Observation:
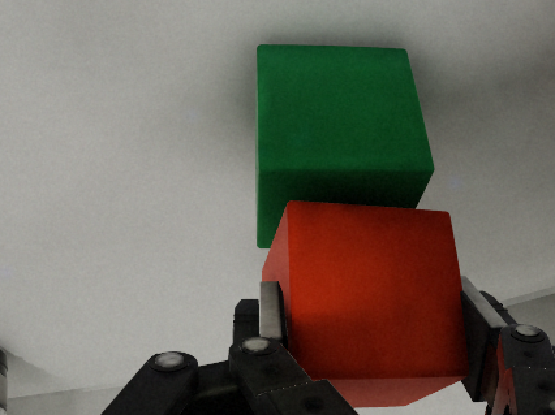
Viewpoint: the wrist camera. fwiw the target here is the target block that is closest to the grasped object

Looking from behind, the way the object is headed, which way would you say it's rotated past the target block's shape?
Clockwise.

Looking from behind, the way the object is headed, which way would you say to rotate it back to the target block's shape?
Counterclockwise.

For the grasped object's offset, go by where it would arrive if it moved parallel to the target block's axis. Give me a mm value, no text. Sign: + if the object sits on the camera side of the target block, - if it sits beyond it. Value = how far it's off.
-10

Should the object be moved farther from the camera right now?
No

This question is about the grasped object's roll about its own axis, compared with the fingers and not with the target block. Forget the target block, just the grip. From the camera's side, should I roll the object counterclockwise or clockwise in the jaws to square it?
counterclockwise

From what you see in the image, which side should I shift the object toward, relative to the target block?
The left

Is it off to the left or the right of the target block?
right
